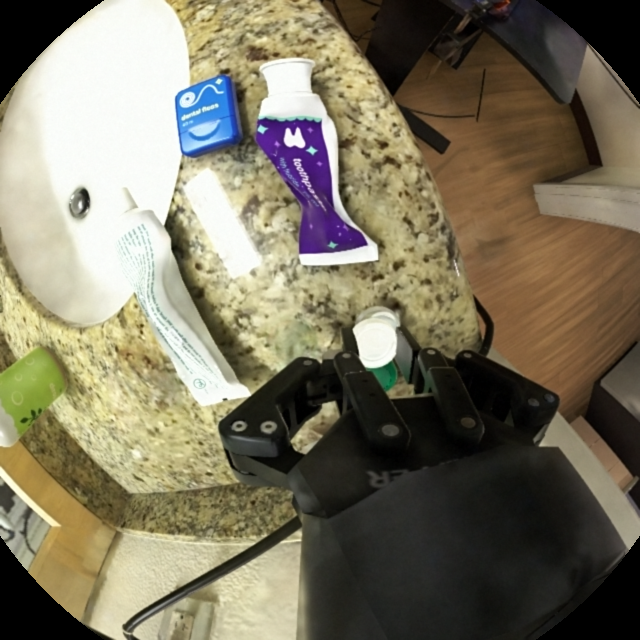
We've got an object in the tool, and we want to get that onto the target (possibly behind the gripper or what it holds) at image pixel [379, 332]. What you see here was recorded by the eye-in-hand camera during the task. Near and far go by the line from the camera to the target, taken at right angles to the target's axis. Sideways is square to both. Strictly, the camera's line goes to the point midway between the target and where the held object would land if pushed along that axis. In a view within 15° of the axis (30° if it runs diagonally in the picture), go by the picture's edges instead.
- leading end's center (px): (372, 341)
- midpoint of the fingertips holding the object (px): (372, 340)
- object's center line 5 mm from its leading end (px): (373, 344)
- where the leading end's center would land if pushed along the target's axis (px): (370, 336)
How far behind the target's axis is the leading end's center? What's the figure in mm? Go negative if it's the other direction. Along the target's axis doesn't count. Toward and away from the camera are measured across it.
0.0
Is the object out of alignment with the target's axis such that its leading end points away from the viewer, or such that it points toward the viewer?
away
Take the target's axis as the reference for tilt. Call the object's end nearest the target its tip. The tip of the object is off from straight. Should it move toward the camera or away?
toward
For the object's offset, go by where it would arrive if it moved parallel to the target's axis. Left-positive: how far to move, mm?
-6.8 mm
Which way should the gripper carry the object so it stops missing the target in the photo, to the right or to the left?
It should carry it to the right.
